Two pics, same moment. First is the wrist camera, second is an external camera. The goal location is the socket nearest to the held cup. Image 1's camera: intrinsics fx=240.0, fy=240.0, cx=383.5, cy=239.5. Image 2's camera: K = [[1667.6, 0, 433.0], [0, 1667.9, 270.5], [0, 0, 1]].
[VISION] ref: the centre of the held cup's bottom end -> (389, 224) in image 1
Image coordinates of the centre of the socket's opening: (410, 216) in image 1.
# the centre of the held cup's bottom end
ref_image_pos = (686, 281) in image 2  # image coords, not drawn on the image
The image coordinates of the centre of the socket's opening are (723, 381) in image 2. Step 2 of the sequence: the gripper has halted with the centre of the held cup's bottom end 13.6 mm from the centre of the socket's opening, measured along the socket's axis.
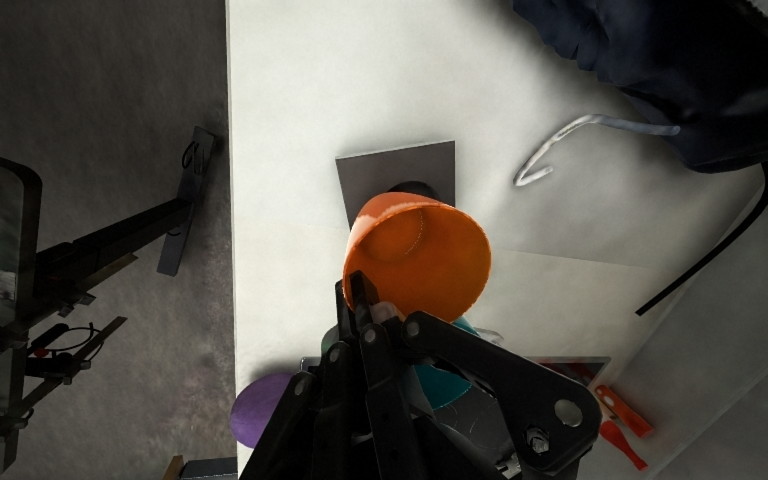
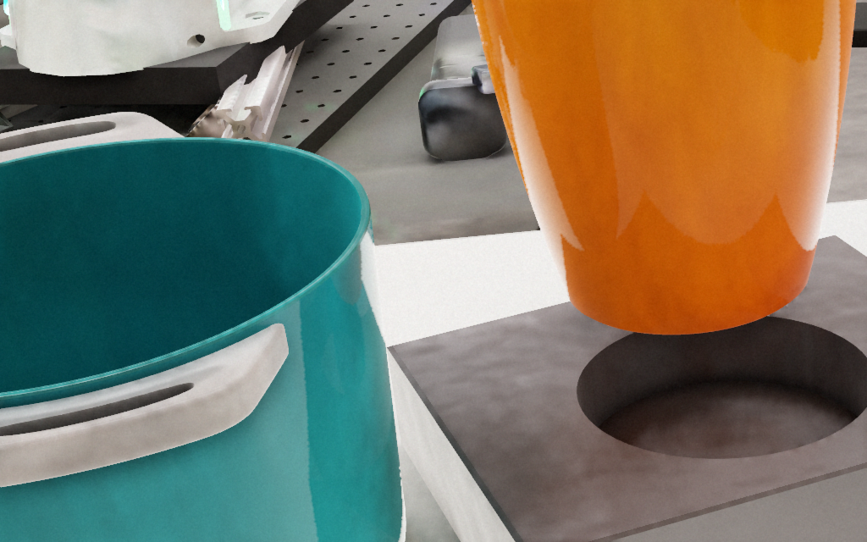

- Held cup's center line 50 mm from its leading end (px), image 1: (405, 252)
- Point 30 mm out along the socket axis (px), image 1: (421, 229)
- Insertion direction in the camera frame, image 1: [-0.18, -0.40, 0.90]
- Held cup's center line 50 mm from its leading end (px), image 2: (668, 58)
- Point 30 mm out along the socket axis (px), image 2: (716, 248)
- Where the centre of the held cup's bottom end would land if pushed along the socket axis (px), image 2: (690, 337)
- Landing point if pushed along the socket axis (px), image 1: (386, 218)
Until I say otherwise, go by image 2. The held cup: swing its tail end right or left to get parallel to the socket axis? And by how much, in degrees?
Right, 1°
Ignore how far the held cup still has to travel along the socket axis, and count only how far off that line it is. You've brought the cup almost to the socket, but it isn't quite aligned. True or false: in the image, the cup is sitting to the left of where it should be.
True
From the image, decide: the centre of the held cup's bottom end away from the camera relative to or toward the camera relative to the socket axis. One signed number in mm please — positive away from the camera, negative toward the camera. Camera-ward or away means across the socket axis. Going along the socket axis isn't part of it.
20.0
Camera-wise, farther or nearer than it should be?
Farther
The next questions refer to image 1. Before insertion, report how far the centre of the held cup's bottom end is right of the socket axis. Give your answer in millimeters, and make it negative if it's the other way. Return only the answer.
-21.0
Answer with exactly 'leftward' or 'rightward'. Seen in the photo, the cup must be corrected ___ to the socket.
rightward
